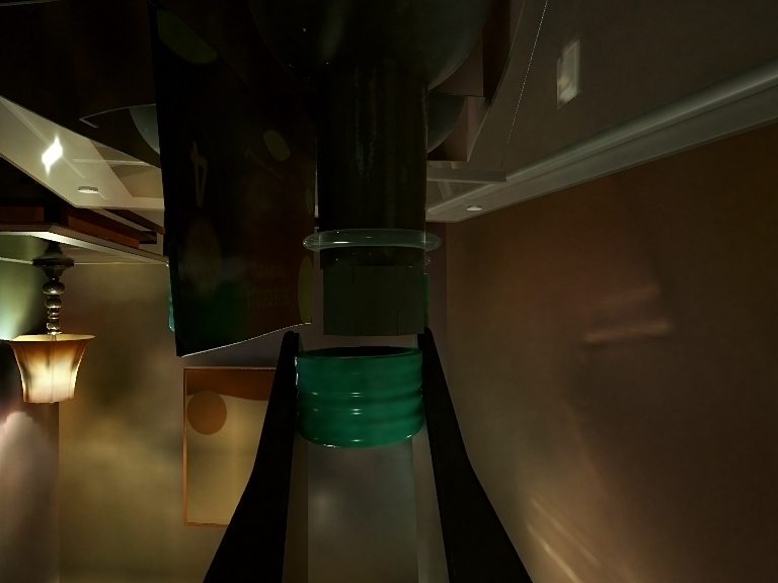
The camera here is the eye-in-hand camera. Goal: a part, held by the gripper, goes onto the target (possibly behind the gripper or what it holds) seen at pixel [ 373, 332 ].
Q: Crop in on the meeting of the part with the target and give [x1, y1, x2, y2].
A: [260, 290, 470, 500]
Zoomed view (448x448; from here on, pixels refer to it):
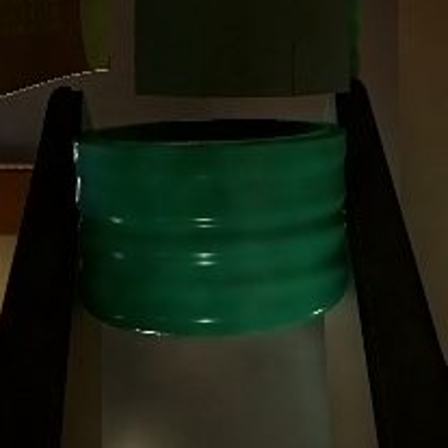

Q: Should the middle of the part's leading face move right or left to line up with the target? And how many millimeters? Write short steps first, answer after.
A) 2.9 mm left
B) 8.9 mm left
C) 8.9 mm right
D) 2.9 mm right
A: Leading end at (210, 129), target at (240, 90)
Gap along the axis ≈ 3.9 mm
Pushed straight on, it lands at (209, 88)
Its miss has a component of 31.0 px left
Scale that way ≈ 10.79 px/mm
Offset = 31.0 / 10.79 = 2.9 mm
Answer: D

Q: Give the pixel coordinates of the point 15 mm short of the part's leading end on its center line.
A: (214, 289)

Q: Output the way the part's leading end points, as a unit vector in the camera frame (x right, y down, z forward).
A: [-0.03, -1.00, 0.02]

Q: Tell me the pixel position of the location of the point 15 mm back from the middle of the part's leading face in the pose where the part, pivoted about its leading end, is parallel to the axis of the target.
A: (211, 289)
